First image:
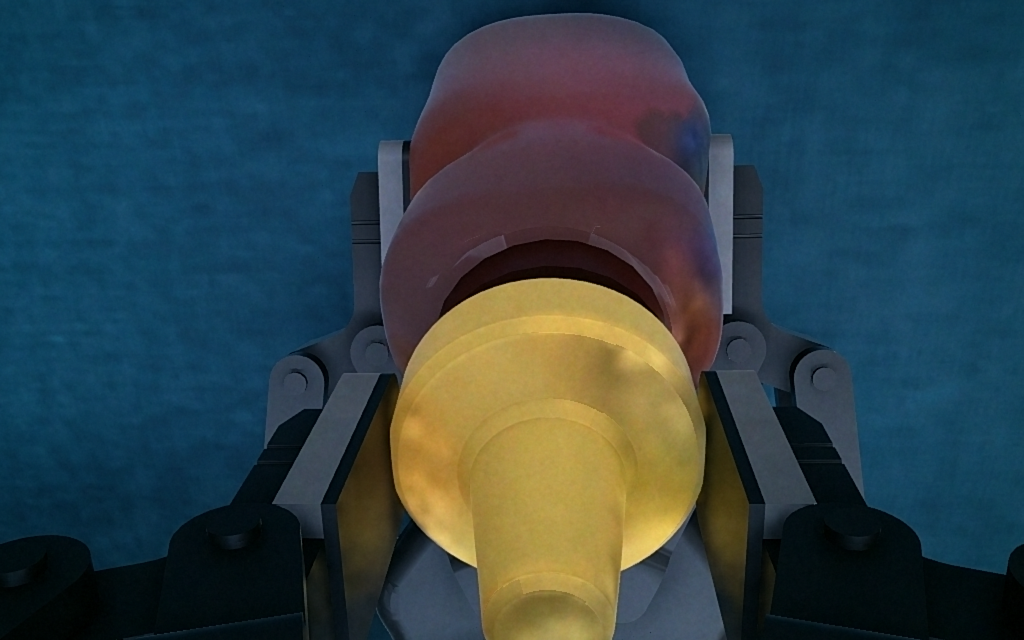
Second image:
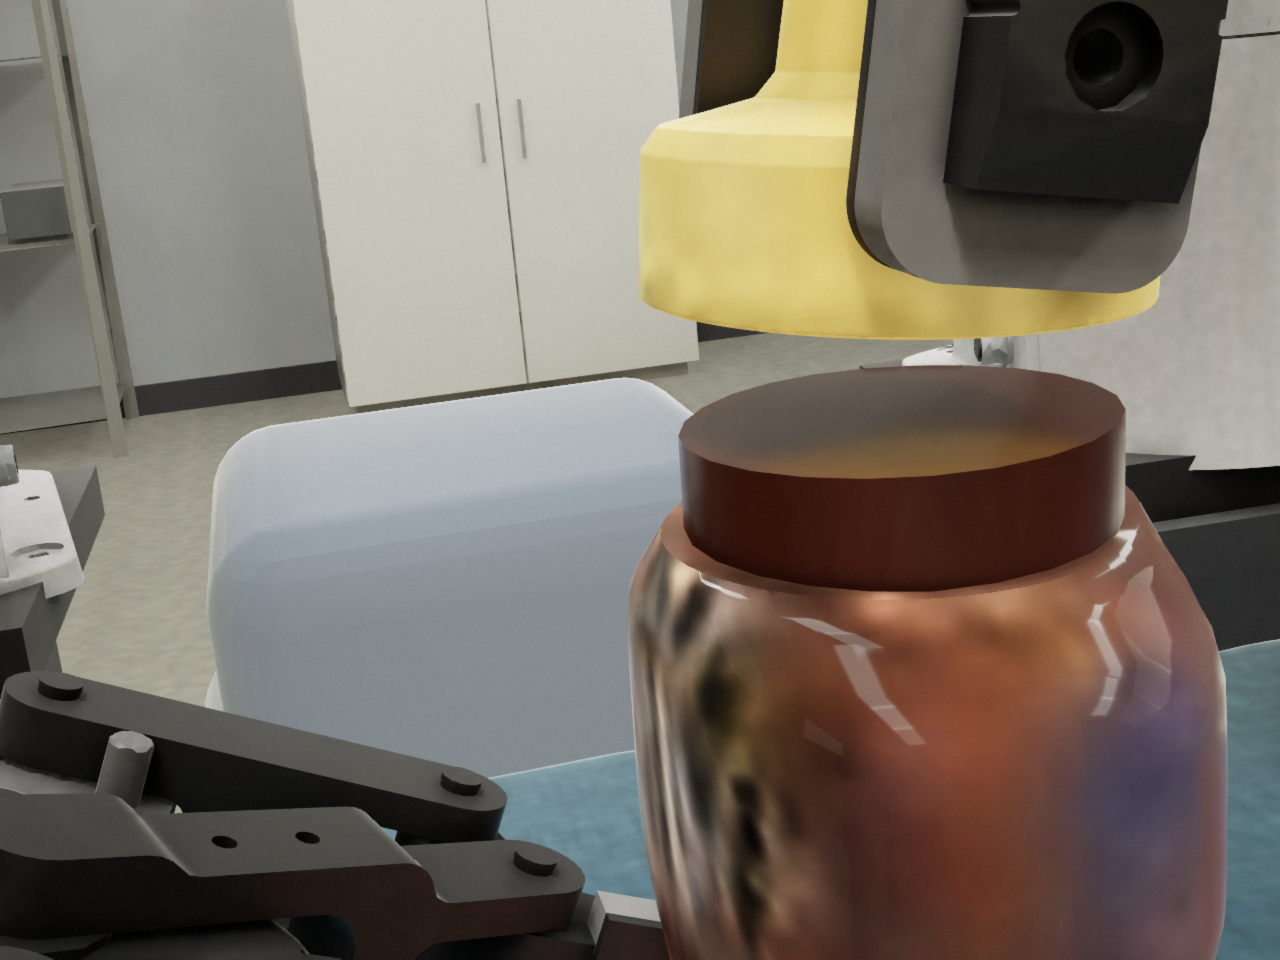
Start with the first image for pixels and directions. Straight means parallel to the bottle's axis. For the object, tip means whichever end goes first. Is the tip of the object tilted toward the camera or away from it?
away

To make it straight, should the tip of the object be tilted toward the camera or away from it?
The tip should be tilted 3° toward the camera.

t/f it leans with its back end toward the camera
true
